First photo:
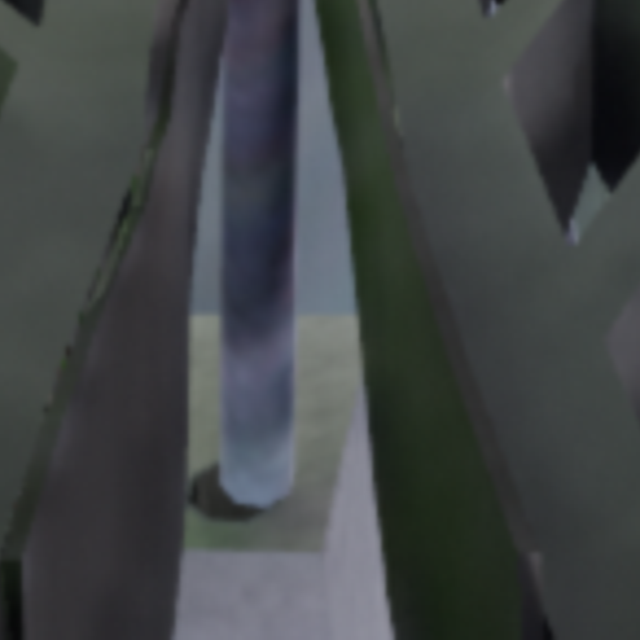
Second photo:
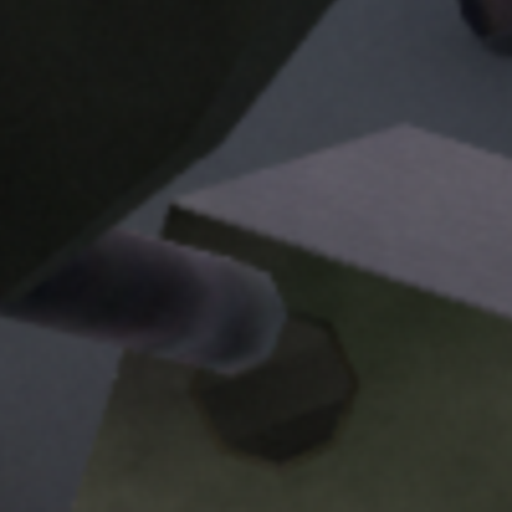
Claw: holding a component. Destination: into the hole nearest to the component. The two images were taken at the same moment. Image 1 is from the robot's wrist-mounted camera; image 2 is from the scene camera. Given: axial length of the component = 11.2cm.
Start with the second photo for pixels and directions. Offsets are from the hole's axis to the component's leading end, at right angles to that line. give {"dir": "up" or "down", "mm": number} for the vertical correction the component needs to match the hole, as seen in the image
{"dir": "down", "mm": 3.1}
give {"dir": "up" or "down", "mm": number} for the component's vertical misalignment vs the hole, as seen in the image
{"dir": "up", "mm": 3.1}
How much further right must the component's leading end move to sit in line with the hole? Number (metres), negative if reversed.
0.0013
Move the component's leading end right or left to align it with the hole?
Right
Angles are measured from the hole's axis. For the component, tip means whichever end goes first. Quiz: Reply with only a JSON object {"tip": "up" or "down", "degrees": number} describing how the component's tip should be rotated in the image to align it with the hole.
{"tip": "up", "degrees": 9}
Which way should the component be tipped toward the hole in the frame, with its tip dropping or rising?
rising
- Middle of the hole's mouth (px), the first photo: (236, 489)
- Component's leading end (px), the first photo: (257, 478)
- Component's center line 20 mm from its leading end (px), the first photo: (260, 207)
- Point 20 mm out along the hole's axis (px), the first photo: (204, 199)
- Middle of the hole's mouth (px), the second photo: (274, 387)
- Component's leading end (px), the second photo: (230, 317)
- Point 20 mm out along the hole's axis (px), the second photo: (159, 431)
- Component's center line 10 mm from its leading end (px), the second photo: (152, 296)
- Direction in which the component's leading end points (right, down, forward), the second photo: [0.45, 0.04, 0.89]
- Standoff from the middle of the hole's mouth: 0.0026 m
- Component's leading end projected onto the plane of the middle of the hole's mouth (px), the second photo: (245, 311)
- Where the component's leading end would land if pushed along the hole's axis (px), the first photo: (261, 516)
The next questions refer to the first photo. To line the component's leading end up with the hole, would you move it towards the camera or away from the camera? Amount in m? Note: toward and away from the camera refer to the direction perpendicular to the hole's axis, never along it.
0.0030 m away
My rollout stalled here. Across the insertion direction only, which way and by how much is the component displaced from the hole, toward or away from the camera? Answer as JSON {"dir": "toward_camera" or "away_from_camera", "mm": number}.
{"dir": "toward_camera", "mm": 3.0}
